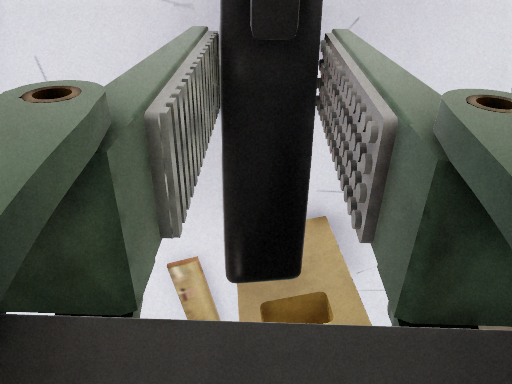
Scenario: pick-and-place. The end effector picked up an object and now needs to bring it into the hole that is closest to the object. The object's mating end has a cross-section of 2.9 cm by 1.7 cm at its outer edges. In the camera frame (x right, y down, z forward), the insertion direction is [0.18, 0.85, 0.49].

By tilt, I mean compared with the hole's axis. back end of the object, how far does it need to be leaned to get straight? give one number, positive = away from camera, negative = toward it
+2°

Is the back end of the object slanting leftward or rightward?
It slants rightward.

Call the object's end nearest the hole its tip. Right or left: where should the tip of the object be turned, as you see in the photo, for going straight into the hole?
right

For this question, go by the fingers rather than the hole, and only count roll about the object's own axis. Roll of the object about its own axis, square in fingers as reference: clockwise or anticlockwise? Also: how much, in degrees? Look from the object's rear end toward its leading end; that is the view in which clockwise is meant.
8° anticlockwise

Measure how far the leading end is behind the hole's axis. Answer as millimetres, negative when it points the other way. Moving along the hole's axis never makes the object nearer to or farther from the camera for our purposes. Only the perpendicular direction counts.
1.7

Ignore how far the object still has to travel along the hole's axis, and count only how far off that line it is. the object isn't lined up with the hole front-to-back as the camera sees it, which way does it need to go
forward, toward the camera

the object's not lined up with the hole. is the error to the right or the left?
to the left

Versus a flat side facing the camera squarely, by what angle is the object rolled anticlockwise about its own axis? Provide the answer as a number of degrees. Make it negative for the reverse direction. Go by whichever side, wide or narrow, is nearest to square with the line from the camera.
9

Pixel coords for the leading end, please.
[261, 268]

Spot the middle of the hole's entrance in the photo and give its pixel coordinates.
[295, 311]

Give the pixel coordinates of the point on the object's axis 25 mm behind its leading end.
[263, 215]

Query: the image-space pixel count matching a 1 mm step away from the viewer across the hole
1.8

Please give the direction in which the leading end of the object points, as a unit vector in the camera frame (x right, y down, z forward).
[-0.01, 0.85, 0.52]

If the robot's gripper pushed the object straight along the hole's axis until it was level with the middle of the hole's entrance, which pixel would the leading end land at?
[271, 313]
